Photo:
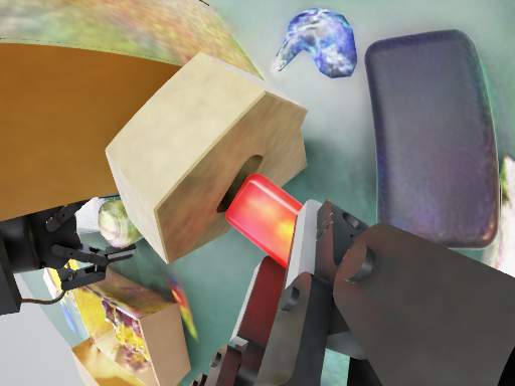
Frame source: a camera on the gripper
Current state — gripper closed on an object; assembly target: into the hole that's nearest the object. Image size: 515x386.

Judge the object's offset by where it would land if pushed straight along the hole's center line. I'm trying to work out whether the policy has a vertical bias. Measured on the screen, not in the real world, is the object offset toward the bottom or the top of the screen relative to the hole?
Bottom
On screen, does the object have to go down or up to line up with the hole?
Up
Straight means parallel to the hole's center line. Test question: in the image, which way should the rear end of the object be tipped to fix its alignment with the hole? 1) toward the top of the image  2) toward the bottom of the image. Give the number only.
2
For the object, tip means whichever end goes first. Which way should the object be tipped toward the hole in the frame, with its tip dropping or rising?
rising
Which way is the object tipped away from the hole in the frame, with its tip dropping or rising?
dropping
